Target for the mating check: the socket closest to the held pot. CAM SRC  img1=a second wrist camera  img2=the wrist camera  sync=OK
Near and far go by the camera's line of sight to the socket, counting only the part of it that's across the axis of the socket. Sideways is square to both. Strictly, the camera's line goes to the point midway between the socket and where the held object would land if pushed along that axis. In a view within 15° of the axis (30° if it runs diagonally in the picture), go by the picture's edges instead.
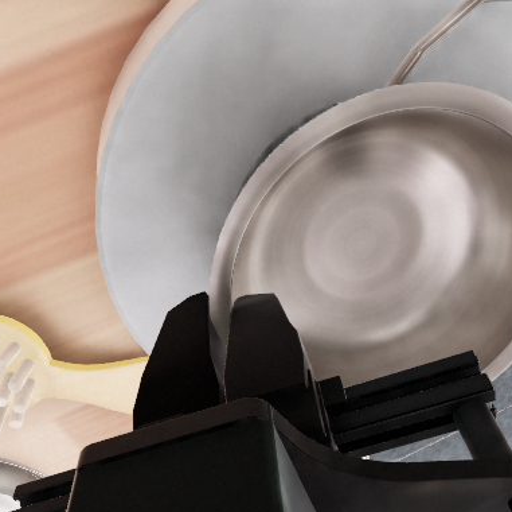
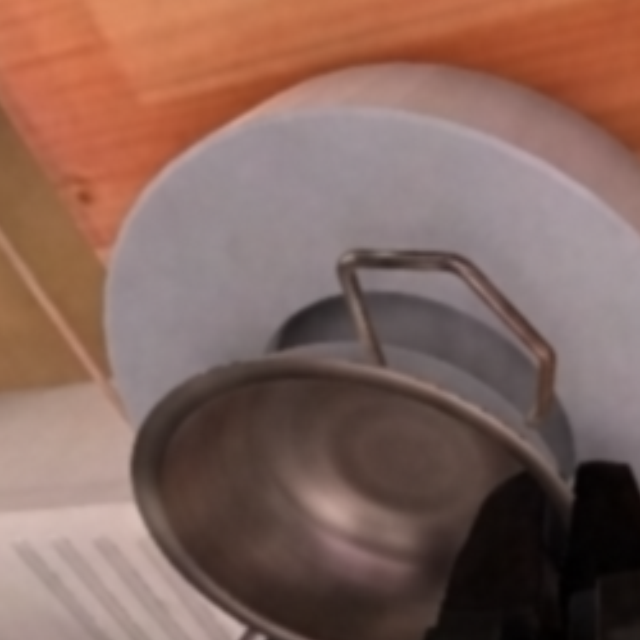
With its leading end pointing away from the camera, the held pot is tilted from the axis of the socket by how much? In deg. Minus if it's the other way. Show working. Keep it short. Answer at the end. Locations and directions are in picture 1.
If it were straight, the held pot would be seen about 35° from end-on
It's seen about 31° from end-on
Its tail end leans 35 - 31 = 4° closer to the camera, so its leading end points farther from the camera
Answer: 4
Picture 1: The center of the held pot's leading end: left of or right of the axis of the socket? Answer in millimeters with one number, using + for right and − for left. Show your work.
Leading end at [360, 244], socket at [354, 233]
Gap along the axis ≈ 6.0 mm
Pushed straight in, it lands at [353, 235]
Its miss has a component of 2.0 px left
Scale that way ≈ 3.36 px/mm
Offset = 2.0 / 3.36 = 0.6 mm
Answer: -0.6
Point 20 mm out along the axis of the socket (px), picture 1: [380, 264]
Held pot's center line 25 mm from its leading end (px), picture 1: [393, 281]
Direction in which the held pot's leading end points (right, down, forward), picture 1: [-0.21, -0.51, 0.84]
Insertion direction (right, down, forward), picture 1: [-0.25, -0.56, 0.79]
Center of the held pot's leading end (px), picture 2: [407, 455]
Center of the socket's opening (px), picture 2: [414, 442]
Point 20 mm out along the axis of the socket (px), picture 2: [385, 496]
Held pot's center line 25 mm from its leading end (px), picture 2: [374, 534]
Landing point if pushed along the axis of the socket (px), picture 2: [415, 440]
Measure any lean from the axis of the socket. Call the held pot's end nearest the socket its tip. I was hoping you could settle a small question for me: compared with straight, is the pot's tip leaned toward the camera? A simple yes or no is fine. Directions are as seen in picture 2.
Yes
